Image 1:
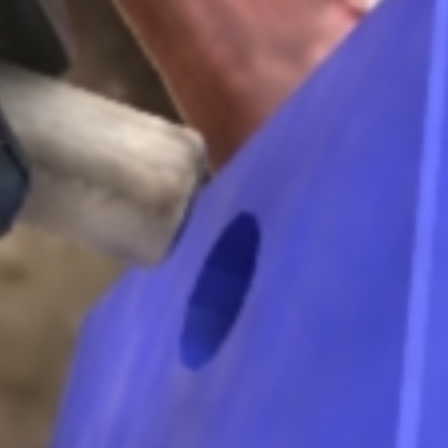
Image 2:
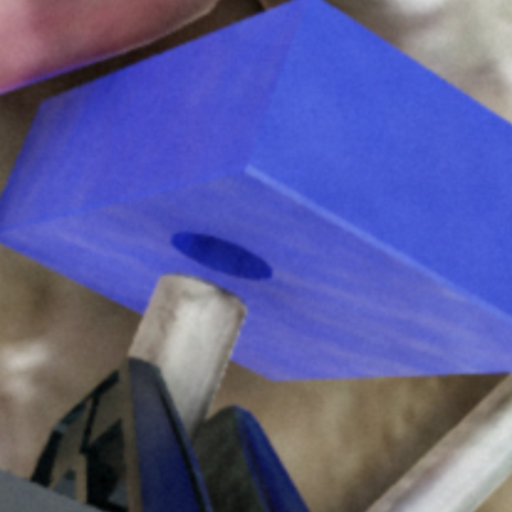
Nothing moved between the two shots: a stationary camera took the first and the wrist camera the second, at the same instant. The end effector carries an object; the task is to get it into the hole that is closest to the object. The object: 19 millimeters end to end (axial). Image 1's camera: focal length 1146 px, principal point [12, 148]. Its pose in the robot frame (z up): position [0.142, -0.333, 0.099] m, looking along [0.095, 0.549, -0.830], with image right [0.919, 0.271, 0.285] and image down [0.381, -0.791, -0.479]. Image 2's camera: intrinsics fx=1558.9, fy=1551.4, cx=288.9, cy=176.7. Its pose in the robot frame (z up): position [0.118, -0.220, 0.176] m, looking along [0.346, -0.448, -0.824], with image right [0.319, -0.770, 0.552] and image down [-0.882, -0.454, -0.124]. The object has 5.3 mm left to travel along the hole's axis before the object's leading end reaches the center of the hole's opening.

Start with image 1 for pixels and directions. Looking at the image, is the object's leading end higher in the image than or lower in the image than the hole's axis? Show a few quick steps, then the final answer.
Leading end at [180, 205], hole at [218, 290]
Gap along the axis ≈ 5.3 mm
Pushed straight in, it lands at [251, 234]
Its miss has a component of 64.1 px up in the image
Scale that way ≈ 14.61 px/mm
Offset = 64.1 / 14.61 = 4.4 mm
Answer: Higher
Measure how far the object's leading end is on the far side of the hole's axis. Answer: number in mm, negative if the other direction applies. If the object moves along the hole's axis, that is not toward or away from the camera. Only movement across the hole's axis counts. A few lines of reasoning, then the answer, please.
Image 1: leading end at [180, 205], hole at [218, 290]
Image 2: leading end at [206, 288], hole at [221, 256]
Let g be the gap along the axis, d the offset away from image 1's camera, and s the offset downward in image 1
s ≈ -4.4 mm
In image 1 it looks 4.4 mm out along the axis: 0.95 g + 0.3 d + 0.01 s = 4.4
In image 2 it looks -0.4 mm across the axis (right is positive): -0.86 d + 0.51 s = -0.4
Solving: g = 5.4 mm, d = -2.1 mm
Answer: -2.1
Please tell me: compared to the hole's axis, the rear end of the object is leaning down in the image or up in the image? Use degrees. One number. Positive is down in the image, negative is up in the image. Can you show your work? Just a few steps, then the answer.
Leading end at [180, 205]
10 mm back along its center line: [40, 153]
If it were straight, that would be at [43, 148]
The difference has a component of 6.1 px down in the image
At about 15.04 px/mm, that's 6.1 / 15.04 = 0.4 mm
Its rear end leans asin(0.4 / 10) = 2° that way, so its leading end points up in the image
Answer: 2
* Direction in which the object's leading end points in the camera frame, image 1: [0.94, 0.34, 0.05]
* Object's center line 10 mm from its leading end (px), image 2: [170, 377]
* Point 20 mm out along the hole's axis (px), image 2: [157, 429]
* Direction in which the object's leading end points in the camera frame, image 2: [0.34, -0.89, 0.29]
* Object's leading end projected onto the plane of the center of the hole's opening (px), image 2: [223, 242]
